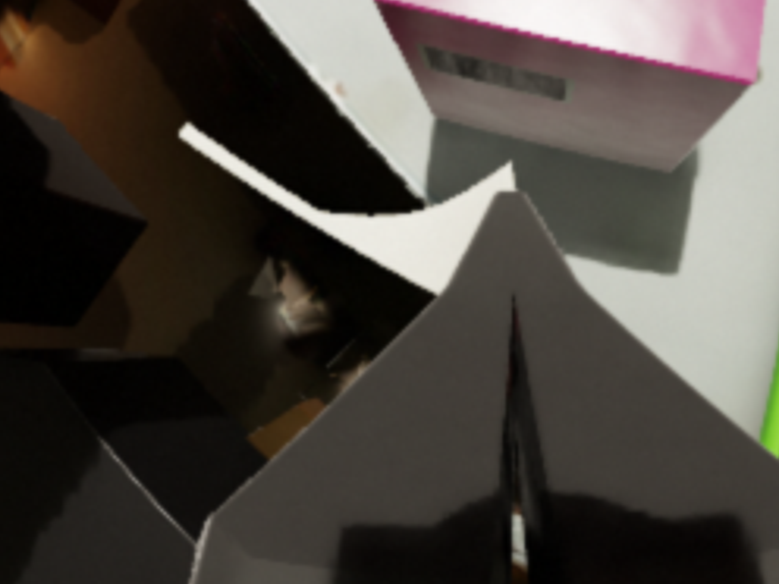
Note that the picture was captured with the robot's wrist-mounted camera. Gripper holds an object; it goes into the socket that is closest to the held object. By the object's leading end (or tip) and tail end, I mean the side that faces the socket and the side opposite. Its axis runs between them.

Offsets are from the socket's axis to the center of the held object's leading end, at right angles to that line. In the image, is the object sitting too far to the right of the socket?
Yes
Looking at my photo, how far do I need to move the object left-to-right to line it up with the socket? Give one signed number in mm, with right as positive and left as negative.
-7 mm
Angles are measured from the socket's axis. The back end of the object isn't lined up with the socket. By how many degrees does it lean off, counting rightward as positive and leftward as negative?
-12.6°
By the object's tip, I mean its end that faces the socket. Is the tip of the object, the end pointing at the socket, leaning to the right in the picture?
Yes
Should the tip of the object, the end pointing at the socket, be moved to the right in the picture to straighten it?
No
